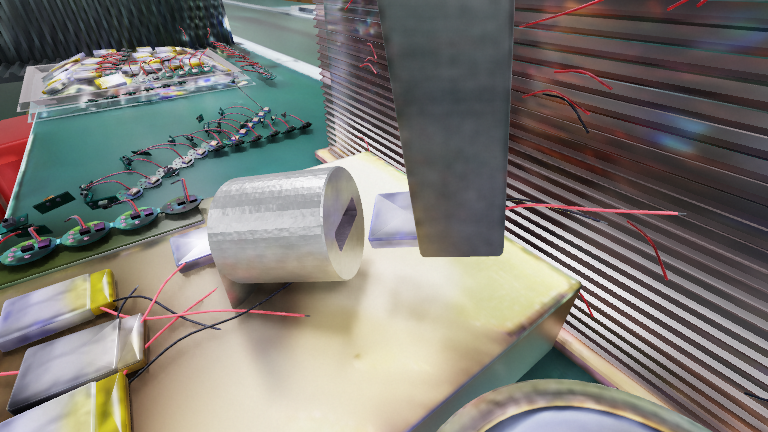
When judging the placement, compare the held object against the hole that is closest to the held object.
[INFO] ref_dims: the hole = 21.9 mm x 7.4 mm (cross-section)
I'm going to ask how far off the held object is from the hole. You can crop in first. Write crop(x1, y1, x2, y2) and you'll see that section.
crop(270, 82, 620, 432)
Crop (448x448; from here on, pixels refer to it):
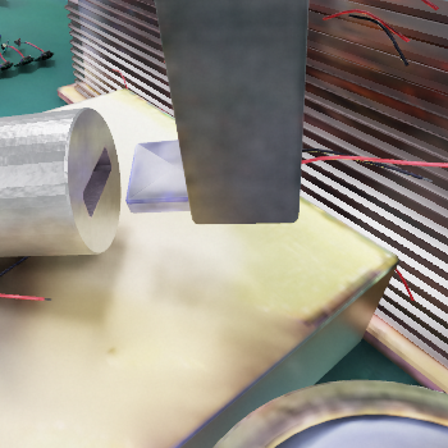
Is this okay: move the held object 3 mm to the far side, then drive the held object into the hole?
No. That move goes the wrong way. Roll the held object 16 deg clockwise, as seen from its tail end. Shift the held object 3 mm to the near side. Then guide it straight in.
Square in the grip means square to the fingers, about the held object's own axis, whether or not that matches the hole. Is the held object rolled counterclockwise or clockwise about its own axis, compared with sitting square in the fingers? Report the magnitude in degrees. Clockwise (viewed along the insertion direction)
Counterclockwise, 15 deg
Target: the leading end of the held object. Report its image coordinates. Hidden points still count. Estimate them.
(132, 176)
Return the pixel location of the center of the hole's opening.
(98, 180)
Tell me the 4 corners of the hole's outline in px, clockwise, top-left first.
(105, 145), (112, 168), (90, 219), (81, 195)
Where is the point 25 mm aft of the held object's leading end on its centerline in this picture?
(232, 170)
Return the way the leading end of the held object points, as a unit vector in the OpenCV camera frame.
[-0.96, 0.06, 0.26]
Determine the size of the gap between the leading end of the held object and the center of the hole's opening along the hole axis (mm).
8 mm
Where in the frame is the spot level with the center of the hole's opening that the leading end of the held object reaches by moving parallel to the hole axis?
(102, 179)
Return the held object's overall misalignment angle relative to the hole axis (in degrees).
1 deg
